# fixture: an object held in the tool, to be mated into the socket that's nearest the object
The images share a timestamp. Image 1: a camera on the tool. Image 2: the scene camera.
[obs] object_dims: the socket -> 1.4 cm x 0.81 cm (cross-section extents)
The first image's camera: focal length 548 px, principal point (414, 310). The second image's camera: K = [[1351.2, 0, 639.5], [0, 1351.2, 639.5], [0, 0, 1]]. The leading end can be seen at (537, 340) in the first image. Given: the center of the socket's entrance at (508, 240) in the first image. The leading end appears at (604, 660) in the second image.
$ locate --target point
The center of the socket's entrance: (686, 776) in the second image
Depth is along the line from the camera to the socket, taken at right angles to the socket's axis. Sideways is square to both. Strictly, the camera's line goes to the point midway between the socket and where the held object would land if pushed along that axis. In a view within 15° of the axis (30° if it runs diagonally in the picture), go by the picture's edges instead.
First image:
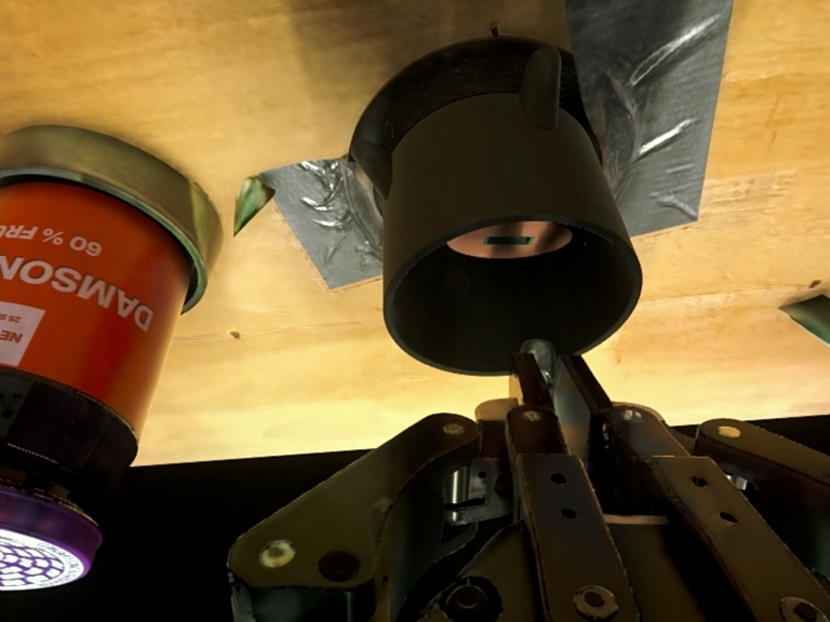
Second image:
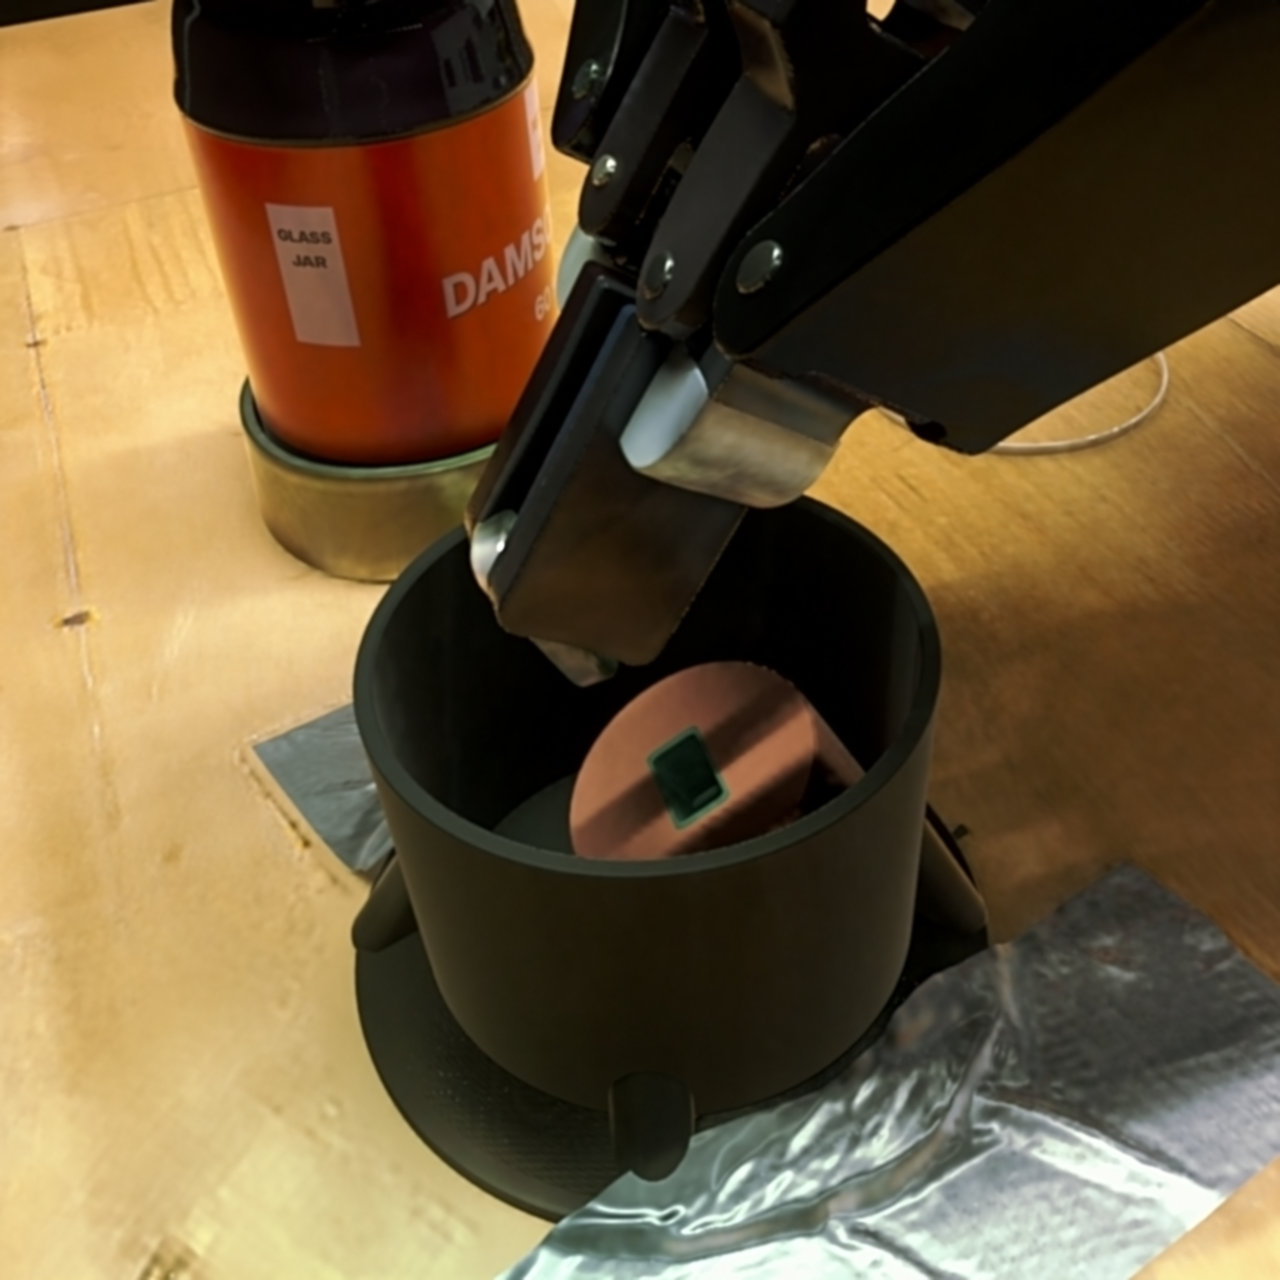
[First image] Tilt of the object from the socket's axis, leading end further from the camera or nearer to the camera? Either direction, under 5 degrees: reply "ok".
ok
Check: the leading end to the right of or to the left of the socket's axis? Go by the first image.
right
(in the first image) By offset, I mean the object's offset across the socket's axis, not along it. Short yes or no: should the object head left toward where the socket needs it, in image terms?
Yes
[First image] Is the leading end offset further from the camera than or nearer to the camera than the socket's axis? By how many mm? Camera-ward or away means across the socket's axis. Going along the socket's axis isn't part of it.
nearer, 3 mm
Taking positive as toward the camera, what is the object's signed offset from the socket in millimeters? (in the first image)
+3 mm
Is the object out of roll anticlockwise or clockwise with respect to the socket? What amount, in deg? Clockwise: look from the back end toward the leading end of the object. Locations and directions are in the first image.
clockwise, 22 degrees
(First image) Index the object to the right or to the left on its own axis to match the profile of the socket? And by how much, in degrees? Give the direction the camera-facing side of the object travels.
left, 22 degrees
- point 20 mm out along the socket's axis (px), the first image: (509, 298)
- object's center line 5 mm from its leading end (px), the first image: (537, 355)
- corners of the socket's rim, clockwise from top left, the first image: (489, 236), (531, 236), (527, 244), (486, 244)
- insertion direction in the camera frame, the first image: [0.01, -0.98, 0.19]
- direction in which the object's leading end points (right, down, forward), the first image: [0.02, -0.98, 0.20]
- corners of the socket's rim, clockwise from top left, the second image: (650, 760), (694, 730), (724, 793), (679, 824)
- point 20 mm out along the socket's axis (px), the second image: (616, 703)
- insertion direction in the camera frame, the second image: [0.51, 0.57, 0.65]
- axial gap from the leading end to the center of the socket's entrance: 34 mm
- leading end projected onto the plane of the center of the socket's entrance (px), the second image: (729, 794)
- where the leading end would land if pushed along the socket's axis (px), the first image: (533, 236)
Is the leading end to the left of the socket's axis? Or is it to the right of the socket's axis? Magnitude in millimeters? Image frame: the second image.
right, 3 mm
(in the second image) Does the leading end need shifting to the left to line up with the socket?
yes
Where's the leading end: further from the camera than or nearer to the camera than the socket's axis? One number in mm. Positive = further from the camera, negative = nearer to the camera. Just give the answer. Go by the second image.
-8
